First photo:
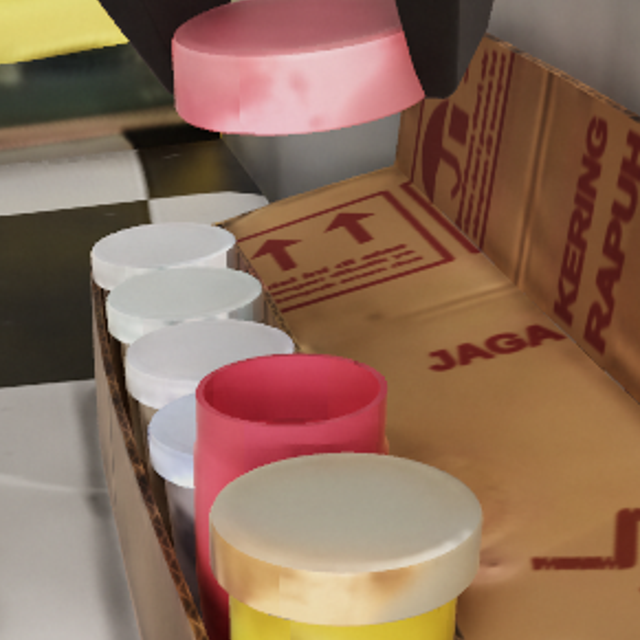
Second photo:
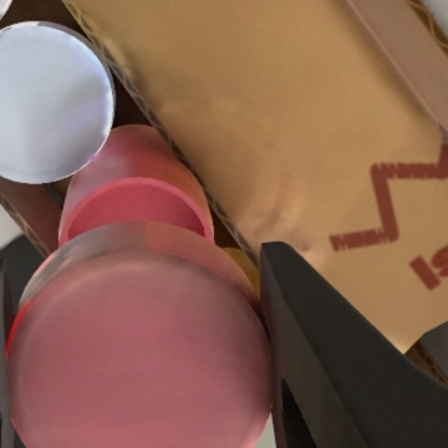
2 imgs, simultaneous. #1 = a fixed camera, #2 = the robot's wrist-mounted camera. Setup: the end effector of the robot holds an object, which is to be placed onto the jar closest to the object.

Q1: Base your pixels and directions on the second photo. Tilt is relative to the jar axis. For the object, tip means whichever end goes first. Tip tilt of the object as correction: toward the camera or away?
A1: As correction, the tip should be tilted 3° away from the camera.

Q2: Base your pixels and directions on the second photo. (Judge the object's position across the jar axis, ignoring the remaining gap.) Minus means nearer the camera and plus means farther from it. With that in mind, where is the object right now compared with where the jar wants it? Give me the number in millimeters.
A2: -2.3 mm

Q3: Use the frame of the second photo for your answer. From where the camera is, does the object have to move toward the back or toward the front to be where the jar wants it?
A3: back

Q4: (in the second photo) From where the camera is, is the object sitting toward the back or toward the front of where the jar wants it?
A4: front
